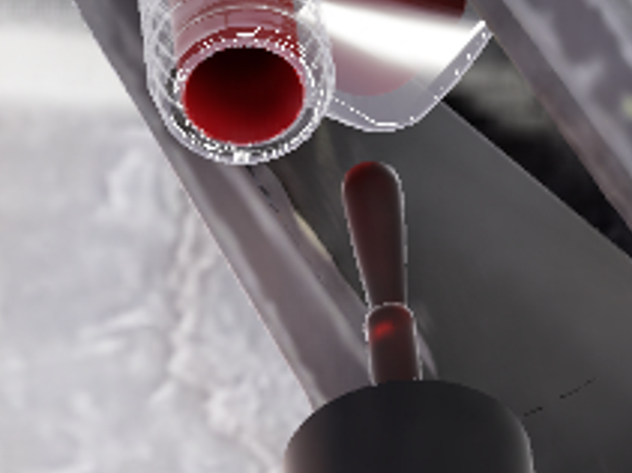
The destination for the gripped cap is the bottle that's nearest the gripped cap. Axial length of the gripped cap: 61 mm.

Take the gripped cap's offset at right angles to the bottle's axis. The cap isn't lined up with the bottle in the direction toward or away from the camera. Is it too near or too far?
Too far
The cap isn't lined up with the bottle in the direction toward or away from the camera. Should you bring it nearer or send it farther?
Nearer
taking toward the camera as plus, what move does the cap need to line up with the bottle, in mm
+7 mm
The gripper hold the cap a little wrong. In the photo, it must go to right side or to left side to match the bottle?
Left side
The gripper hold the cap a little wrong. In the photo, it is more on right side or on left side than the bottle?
Right side
